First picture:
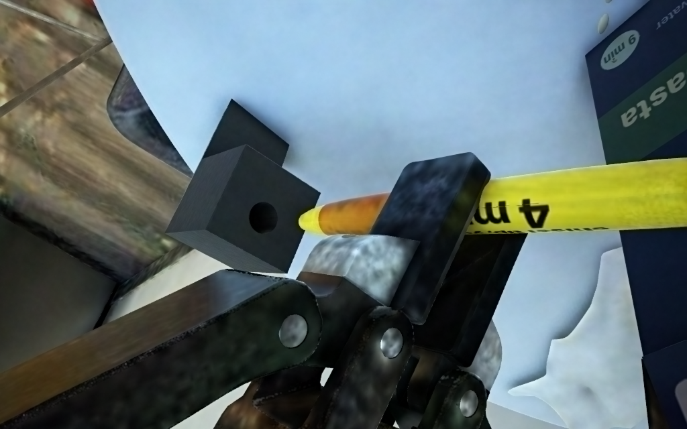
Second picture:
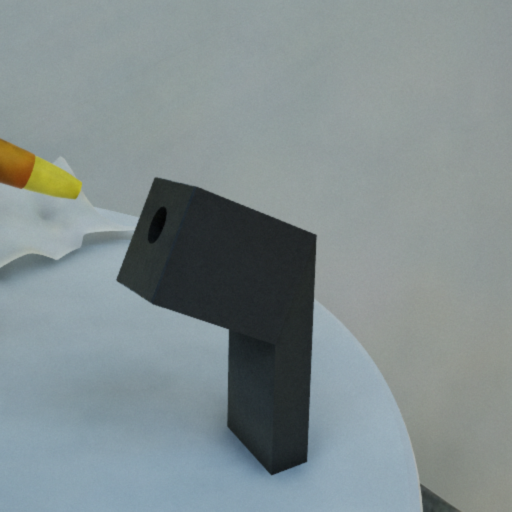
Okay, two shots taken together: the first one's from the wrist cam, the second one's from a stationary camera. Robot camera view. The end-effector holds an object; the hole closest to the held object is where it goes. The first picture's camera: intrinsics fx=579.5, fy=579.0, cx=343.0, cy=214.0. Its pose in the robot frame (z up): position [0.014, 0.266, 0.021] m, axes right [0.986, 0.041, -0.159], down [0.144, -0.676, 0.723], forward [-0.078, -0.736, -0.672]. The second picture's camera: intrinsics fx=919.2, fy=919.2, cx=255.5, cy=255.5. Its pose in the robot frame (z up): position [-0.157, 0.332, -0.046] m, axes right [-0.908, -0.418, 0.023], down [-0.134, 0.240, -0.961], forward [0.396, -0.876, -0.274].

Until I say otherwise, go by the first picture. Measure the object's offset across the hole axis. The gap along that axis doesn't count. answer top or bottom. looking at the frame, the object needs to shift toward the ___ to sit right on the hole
top
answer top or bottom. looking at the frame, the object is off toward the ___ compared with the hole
bottom
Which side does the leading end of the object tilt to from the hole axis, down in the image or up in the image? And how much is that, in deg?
0°
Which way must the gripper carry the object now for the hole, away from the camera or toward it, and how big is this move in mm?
Toward the camera, 2 mm.
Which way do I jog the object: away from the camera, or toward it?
toward
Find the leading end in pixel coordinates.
[304, 221]
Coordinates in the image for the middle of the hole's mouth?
[263, 217]
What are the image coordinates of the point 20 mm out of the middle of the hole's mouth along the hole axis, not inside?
[293, 214]
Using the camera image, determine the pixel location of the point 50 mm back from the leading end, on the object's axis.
[413, 212]
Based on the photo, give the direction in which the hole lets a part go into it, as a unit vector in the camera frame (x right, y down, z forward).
[-0.59, 0.06, 0.81]
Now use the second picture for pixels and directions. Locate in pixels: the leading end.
[79, 191]
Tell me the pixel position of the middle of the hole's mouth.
[157, 225]
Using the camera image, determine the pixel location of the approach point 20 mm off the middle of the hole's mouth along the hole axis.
[91, 200]
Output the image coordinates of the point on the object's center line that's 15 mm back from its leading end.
[27, 171]
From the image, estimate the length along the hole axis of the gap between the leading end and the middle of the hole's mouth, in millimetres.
23 mm
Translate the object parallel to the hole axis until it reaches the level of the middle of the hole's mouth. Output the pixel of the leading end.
[155, 219]
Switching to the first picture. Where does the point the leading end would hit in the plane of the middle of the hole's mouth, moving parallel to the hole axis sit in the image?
[269, 225]
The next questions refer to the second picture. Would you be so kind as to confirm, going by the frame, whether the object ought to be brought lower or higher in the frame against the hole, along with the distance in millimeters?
Lower, 1 mm
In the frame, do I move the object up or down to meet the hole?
down
